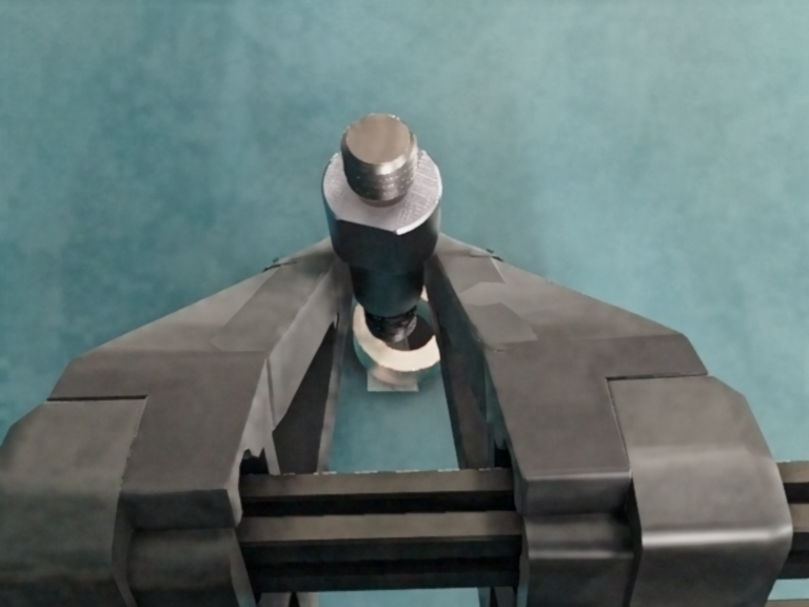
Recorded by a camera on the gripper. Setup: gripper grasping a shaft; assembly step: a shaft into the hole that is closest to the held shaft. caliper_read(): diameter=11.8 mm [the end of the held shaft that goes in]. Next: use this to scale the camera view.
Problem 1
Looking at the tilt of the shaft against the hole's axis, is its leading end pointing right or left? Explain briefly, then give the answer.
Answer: Leading end at [391, 322]
50 mm back along its center line: [382, 201]
If it were straight, that would be at [403, 202]
The difference has a component of 20.9 px left
At about 5.84 px/mm, that's 20.9 / 5.84 = 3.6 mm
Its tail end leans asin(3.6 / 50) = 4° that way, so its leading end points right
Answer: Right

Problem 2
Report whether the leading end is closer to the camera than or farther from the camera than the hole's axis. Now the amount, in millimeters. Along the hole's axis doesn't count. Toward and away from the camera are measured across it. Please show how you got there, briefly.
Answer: Leading end at [391, 322], hole at [405, 322]
Gap along the axis ≈ 7.8 mm
Pushed straight in, it lands at [389, 335]
Its miss has a component of 15.4 px closer to the camera
Scale that way ≈ 3.8 px/mm
Offset = 15.4 / 3.8 = 4.1 mm
Answer: Closer, 4.1 mm

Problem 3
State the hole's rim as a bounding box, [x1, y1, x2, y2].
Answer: [373, 293, 436, 351]

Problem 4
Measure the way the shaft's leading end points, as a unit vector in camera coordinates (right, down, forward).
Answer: [0.01, 0.44, 0.90]

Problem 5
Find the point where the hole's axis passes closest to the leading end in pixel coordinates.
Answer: [407, 308]

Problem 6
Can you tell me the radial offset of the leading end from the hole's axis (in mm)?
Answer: 5.2 mm
